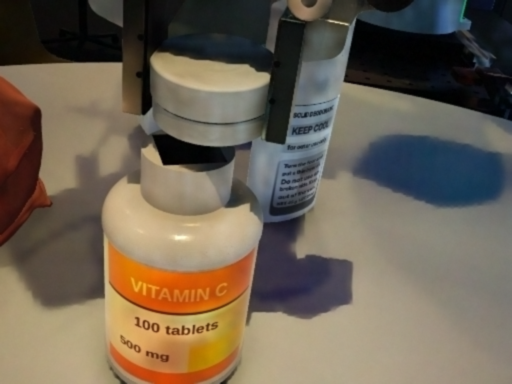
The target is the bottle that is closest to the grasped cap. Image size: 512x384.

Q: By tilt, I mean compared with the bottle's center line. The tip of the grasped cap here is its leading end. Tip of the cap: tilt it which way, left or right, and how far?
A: 2° to the left
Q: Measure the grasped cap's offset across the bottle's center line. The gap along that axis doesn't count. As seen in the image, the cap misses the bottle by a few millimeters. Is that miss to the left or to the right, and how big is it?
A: To the right, 6.8 mm
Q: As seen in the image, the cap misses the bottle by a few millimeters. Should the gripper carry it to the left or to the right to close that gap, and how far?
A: To the left, 6.8 mm
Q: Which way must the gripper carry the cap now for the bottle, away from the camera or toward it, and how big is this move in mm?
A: Toward the camera, 1.1 mm.
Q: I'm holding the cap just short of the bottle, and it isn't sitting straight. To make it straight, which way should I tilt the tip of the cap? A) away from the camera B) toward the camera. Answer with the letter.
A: B
